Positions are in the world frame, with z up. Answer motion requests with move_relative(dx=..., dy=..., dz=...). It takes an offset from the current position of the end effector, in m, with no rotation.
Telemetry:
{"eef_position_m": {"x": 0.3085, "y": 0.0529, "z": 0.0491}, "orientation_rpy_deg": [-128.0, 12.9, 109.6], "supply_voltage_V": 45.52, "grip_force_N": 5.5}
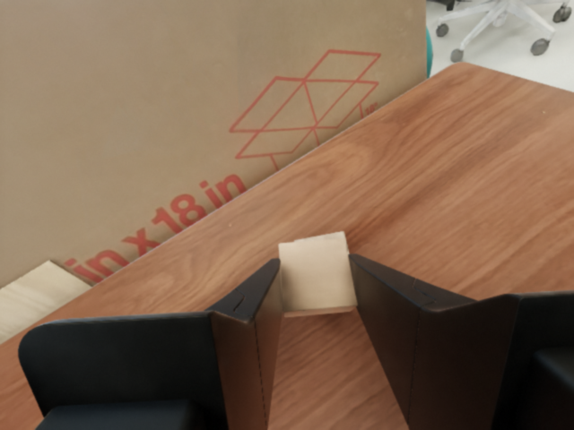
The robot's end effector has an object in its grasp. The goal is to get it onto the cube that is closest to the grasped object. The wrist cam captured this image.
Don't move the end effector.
move_relative(dx=0.0000, dy=0.0000, dz=0.0000)
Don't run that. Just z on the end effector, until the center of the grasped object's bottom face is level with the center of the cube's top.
move_relative(dx=0.0000, dy=0.0000, dz=-0.0104)
